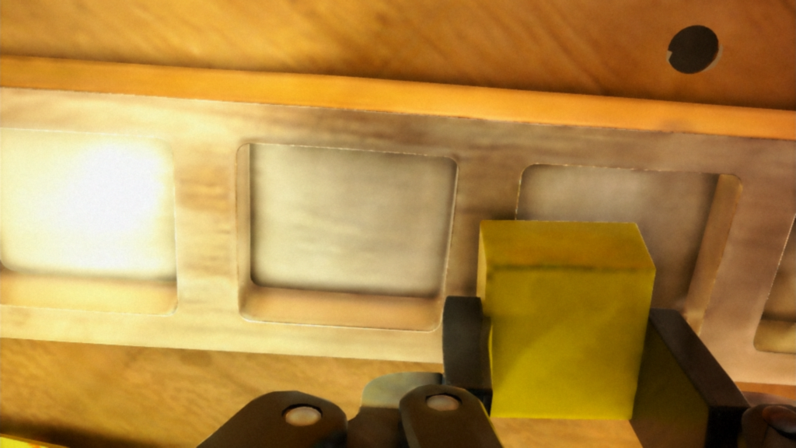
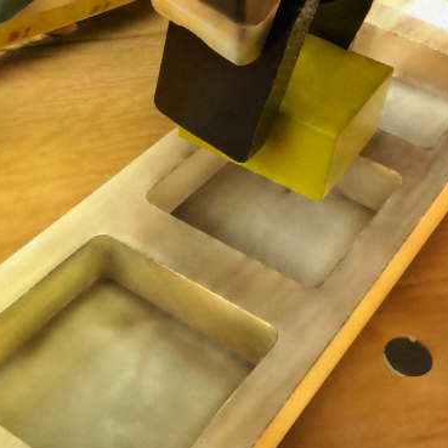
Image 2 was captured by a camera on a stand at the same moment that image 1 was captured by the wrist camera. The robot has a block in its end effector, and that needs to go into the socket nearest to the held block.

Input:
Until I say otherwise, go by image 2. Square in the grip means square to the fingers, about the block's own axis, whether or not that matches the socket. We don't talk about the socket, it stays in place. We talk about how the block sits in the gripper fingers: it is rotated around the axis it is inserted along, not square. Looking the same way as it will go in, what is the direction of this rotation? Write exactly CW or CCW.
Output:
CCW

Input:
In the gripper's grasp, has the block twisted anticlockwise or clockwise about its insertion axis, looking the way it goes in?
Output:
Anticlockwise

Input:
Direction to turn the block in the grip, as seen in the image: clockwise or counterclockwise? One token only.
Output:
clockwise

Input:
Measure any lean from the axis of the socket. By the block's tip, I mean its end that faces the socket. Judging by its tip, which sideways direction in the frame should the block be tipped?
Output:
Right

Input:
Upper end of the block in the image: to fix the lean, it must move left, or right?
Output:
left

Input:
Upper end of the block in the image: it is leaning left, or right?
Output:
right

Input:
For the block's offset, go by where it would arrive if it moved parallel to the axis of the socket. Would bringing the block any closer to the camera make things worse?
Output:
No

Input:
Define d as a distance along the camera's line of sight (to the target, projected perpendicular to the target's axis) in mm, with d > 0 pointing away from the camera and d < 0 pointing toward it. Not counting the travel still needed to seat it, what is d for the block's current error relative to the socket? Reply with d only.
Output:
13.1

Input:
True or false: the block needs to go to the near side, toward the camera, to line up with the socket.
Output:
True

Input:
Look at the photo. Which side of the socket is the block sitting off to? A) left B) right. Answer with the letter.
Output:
A

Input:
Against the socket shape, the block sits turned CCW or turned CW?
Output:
CCW
